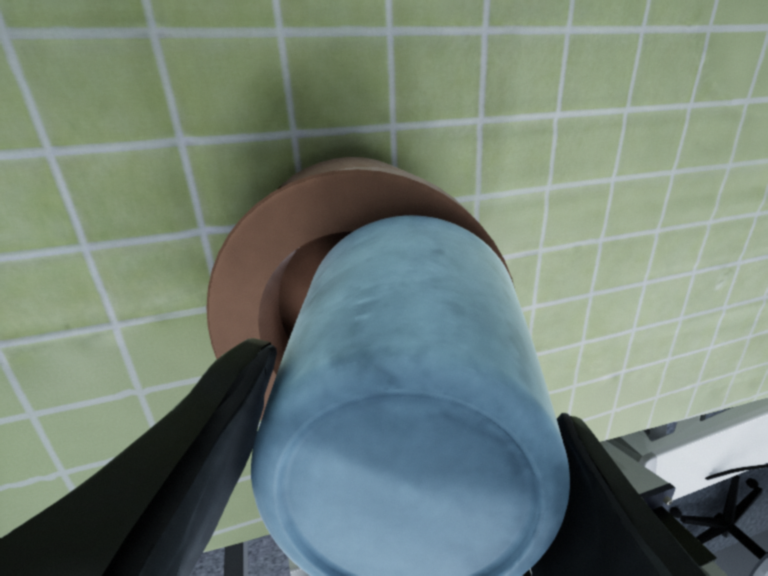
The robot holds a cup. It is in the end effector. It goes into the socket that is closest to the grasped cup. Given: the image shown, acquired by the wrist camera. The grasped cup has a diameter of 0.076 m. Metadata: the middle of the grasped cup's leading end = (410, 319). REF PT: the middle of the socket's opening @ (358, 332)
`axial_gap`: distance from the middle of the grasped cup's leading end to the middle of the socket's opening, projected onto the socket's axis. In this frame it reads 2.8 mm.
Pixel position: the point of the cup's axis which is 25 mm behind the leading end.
(409, 351)
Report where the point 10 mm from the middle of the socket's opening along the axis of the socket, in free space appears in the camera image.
(355, 344)
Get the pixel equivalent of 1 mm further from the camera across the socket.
2.4
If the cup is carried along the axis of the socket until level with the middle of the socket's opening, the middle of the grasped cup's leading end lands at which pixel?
(410, 316)
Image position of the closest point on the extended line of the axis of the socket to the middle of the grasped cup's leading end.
(357, 335)
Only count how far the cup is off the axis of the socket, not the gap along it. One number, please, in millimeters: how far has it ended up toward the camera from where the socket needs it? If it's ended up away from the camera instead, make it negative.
+10.2 mm
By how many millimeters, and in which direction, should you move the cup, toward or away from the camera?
10.2 mm away from the camera
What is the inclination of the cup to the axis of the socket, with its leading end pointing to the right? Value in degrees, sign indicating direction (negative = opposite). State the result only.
0
